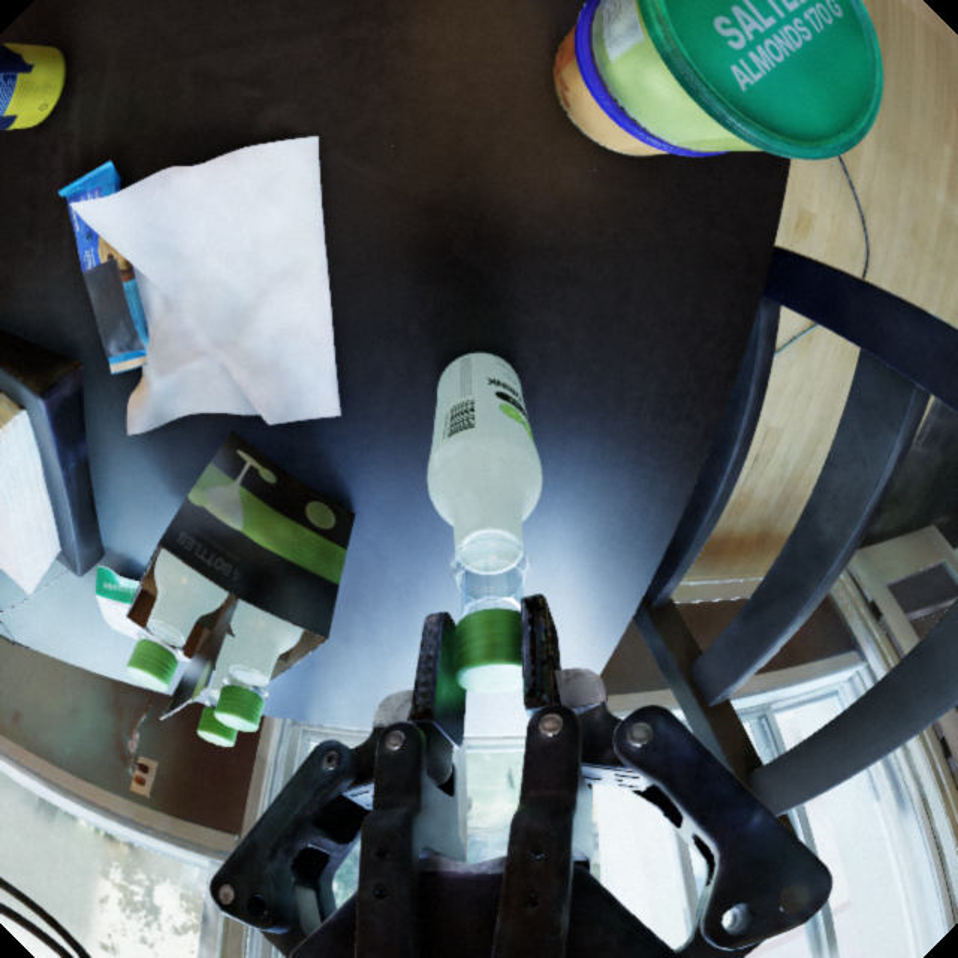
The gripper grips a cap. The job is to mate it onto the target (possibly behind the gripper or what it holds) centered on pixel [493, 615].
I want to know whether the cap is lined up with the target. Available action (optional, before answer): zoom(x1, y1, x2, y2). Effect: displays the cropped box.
zoom(420, 510, 570, 660)
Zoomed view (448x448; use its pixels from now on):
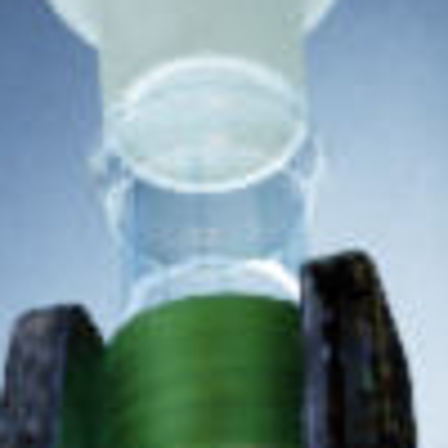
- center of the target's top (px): (217, 313)
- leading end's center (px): (223, 354)
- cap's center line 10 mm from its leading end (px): (226, 439)
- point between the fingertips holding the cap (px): (216, 336)
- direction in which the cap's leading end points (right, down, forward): [-0.01, -0.65, 0.76]
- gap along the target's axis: 3.7 mm
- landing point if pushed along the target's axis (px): (221, 326)
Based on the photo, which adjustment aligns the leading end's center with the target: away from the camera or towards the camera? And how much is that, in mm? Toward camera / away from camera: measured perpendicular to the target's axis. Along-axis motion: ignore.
towards, 2.4 mm
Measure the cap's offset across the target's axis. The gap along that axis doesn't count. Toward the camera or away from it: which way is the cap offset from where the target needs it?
Away
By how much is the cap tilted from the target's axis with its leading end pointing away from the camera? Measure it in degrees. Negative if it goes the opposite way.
-4
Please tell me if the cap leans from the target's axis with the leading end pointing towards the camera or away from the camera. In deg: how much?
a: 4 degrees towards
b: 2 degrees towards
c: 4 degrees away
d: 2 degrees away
a
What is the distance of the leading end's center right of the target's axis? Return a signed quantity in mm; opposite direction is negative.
0.4
